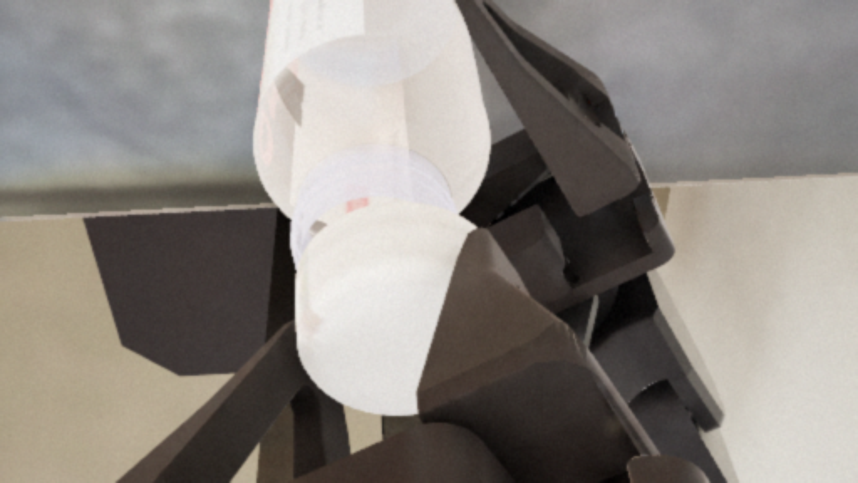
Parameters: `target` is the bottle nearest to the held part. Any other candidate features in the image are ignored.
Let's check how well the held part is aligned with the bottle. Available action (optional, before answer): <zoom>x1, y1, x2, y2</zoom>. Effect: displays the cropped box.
<zoom>190, 70, 550, 430</zoom>
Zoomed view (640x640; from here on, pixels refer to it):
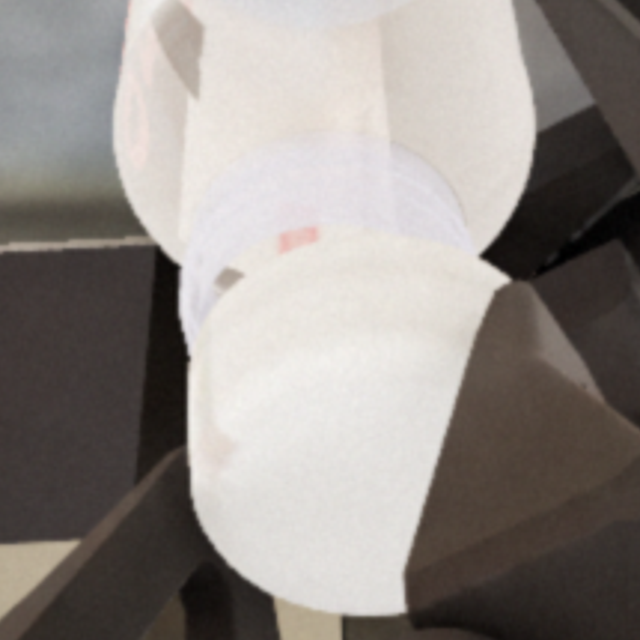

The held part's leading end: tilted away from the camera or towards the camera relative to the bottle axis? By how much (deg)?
away, 1°

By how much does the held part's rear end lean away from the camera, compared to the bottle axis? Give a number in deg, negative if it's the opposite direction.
-1

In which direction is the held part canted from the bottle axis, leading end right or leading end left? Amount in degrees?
0°

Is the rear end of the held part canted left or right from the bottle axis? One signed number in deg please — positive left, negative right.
0

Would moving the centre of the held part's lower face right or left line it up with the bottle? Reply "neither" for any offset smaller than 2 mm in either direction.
left

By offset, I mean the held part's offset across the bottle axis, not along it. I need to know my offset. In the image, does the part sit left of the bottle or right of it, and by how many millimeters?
Right of it, 4.4 mm

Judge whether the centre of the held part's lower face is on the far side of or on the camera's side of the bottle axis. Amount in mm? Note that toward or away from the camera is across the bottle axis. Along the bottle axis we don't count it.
camera's side, 0.1 mm

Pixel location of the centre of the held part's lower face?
(372, 374)

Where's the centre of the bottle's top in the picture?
(332, 335)

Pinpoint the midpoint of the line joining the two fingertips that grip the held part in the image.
(372, 407)

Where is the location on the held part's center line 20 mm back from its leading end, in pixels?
(378, 497)

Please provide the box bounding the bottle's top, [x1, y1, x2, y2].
[188, 218, 478, 441]

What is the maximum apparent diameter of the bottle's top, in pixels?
293 px

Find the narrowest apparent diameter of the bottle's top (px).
222 px

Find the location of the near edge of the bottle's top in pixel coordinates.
(325, 216)

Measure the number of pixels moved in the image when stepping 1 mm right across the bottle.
8.4

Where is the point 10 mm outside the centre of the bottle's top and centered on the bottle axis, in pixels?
(335, 392)

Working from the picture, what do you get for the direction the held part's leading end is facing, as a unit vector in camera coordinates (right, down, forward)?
[-0.06, -0.62, 0.78]

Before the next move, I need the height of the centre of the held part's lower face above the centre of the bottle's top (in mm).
7.3 mm

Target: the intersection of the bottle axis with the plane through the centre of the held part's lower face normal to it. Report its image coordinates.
(334, 376)

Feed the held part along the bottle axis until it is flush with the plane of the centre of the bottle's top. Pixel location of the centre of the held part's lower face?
(369, 333)

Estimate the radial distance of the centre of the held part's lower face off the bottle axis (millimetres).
4.4 mm
